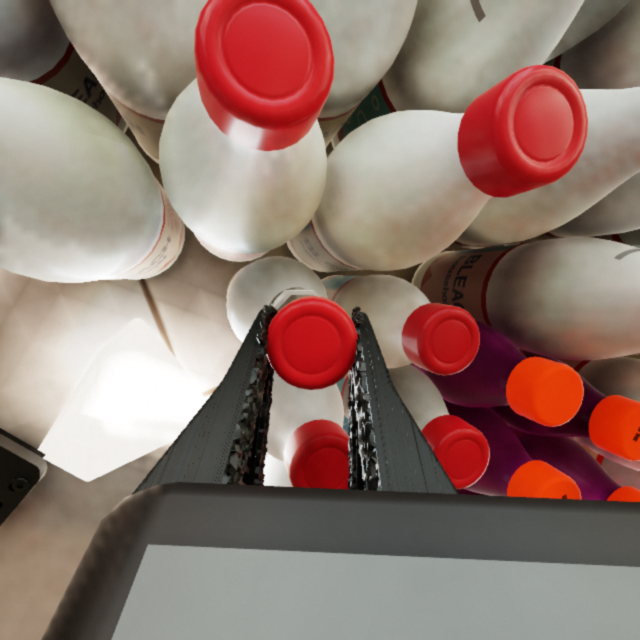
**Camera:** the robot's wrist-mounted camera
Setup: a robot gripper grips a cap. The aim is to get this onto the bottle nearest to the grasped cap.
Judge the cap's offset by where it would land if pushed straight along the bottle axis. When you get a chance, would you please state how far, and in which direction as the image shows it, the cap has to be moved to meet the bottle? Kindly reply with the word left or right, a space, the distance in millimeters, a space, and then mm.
left 1.3 mm
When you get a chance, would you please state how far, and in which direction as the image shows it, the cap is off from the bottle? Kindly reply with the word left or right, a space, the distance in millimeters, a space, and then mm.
right 1.3 mm
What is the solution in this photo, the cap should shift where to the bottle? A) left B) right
A
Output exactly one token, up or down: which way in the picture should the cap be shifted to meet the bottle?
up
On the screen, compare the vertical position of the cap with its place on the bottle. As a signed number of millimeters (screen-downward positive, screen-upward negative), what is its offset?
+4.7 mm
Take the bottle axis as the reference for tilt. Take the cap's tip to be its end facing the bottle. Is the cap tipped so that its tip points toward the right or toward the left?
Its tip points toward the right.
